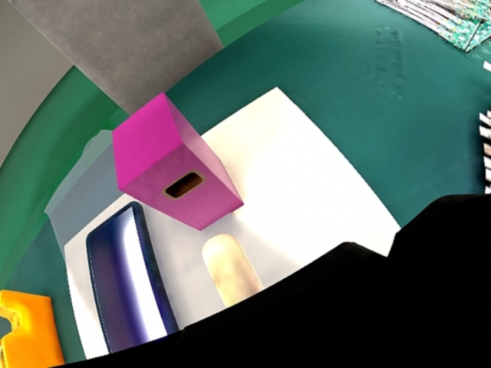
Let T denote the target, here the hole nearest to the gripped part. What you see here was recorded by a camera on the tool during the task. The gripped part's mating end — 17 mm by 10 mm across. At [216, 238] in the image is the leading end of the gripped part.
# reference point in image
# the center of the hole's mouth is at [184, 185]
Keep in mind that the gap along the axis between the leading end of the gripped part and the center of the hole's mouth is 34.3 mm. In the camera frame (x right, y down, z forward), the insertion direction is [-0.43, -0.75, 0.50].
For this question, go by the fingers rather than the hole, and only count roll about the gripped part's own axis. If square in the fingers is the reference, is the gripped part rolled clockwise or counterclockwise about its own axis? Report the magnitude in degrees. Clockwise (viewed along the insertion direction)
Clockwise, 1°

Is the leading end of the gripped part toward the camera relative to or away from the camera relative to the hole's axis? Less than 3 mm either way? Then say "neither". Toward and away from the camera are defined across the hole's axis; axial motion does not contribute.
neither

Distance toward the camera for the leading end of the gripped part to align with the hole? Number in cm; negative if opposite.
-0.2

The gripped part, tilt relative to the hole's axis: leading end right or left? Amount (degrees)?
Left, 1°

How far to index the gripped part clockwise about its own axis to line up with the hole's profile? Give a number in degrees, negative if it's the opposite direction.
-5

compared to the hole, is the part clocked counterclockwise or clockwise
clockwise
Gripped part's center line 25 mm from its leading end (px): [240, 288]
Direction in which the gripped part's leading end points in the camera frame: [-0.44, -0.74, 0.51]
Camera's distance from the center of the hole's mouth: 12.5 cm
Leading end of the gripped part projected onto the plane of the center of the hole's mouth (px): [191, 180]
